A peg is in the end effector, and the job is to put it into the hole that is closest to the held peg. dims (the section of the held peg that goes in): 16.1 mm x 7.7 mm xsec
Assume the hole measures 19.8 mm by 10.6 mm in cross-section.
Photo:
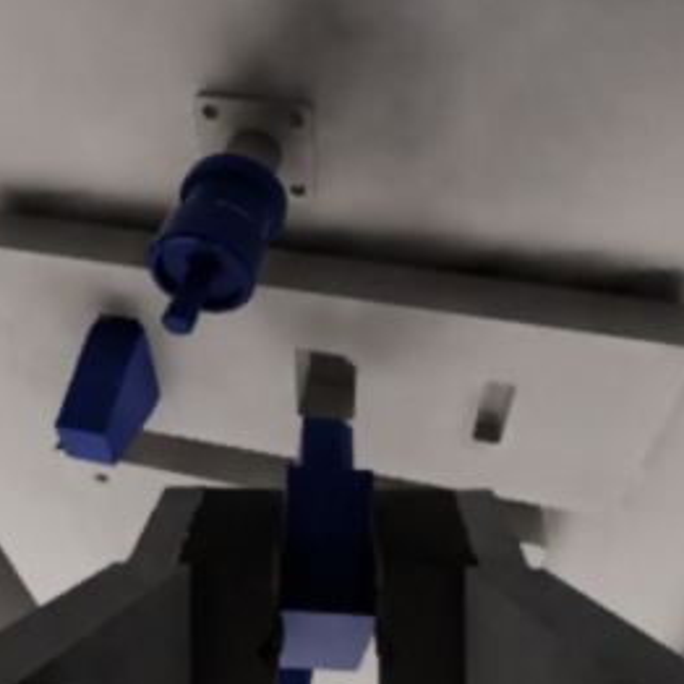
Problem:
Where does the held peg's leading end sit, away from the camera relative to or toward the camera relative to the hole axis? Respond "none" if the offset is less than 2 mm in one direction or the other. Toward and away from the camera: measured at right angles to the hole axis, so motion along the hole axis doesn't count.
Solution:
toward

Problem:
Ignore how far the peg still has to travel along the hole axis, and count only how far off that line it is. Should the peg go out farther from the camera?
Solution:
Yes

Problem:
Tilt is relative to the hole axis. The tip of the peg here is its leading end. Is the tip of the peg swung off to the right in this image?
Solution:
No.

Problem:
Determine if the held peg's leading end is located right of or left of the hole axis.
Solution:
right

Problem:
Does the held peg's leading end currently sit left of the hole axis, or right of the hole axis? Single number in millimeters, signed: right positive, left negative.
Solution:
1.6

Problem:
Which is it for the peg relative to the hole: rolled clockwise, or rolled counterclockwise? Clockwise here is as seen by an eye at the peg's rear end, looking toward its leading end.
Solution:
clockwise

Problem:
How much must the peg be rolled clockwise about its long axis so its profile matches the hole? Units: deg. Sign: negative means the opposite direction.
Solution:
-6

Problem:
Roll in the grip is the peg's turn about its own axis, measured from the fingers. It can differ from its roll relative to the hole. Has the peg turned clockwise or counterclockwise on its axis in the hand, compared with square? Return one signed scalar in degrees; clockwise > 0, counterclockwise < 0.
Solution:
7

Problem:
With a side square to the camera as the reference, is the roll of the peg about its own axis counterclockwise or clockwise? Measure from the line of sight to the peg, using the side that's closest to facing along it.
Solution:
clockwise

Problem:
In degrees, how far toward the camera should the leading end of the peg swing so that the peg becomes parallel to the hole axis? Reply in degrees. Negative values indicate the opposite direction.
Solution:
0
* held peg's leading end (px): (323, 447)
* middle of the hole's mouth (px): (325, 388)
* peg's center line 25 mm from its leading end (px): (321, 640)
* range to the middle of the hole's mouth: 12.1 cm
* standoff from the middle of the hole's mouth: 13.0 mm
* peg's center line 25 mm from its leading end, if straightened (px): (286, 633)
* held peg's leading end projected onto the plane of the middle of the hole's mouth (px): (337, 376)
